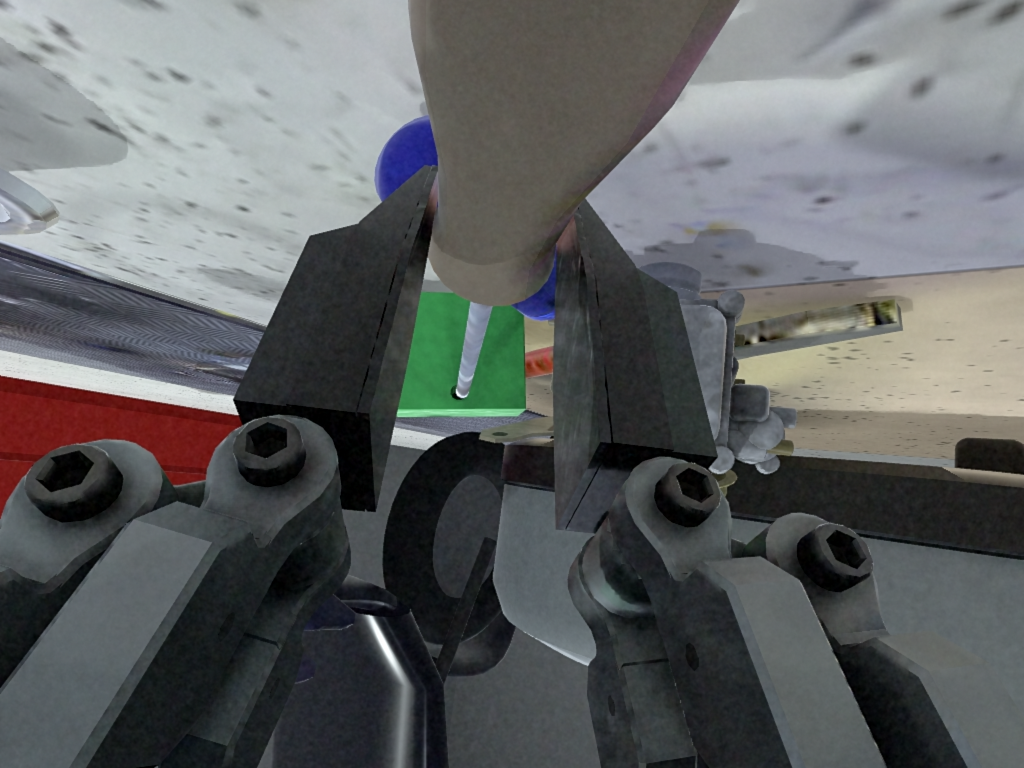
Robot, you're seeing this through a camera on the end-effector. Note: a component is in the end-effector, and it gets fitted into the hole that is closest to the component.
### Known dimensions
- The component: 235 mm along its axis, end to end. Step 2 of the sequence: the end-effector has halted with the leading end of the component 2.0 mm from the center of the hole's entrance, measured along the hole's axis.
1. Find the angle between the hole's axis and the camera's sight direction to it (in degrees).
8
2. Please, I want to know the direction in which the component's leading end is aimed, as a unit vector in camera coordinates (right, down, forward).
[-0.15, 0.21, 0.97]
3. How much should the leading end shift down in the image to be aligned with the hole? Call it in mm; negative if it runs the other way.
-0.1
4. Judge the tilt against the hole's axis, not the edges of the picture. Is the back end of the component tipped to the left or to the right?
right
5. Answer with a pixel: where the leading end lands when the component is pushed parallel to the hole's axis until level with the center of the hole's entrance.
(462, 392)
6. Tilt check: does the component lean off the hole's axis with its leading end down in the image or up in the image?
Down
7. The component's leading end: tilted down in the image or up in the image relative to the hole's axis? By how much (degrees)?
3 degrees down
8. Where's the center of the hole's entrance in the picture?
(458, 392)
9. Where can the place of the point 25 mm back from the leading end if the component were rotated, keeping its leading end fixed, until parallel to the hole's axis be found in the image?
(463, 383)
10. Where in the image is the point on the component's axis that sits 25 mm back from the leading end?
(466, 379)
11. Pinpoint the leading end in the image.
(462, 391)
